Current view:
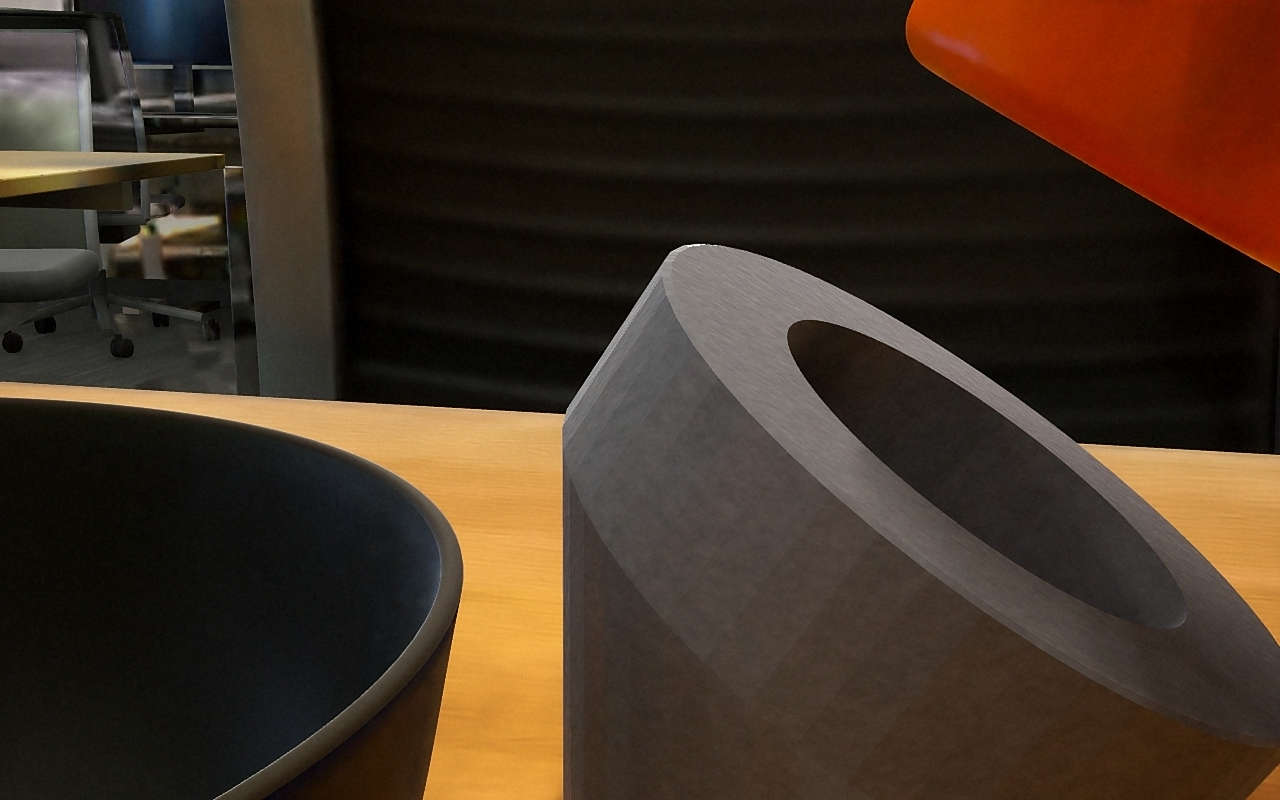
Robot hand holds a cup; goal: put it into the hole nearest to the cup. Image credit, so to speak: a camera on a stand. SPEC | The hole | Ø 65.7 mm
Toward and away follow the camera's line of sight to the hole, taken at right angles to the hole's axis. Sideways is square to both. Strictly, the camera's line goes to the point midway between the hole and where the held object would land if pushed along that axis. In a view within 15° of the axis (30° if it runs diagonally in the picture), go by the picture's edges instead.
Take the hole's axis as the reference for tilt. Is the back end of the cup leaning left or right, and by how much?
Left, 4°
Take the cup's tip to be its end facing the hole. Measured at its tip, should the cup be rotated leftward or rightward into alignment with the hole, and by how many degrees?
Leftward, 4°
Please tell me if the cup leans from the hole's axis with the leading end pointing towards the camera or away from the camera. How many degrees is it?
2 degrees towards
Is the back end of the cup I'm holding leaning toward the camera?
No.
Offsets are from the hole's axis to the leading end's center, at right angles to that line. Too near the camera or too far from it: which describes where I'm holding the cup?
Too near the camera.
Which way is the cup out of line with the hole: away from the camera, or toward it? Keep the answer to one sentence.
It is out of line toward the camera.
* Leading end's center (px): [1102, 169]
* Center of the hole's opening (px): [985, 463]
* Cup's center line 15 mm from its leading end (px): [1177, 53]
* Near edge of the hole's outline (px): [951, 518]
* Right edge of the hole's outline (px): [1187, 612]
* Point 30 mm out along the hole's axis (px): [1123, 287]
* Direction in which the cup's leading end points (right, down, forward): [-0.48, 0.83, 0.29]
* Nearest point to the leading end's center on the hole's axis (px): [1181, 213]
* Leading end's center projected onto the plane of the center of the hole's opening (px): [892, 448]
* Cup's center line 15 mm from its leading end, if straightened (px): [1186, 58]
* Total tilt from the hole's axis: 5 degrees
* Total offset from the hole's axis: 25.6 mm
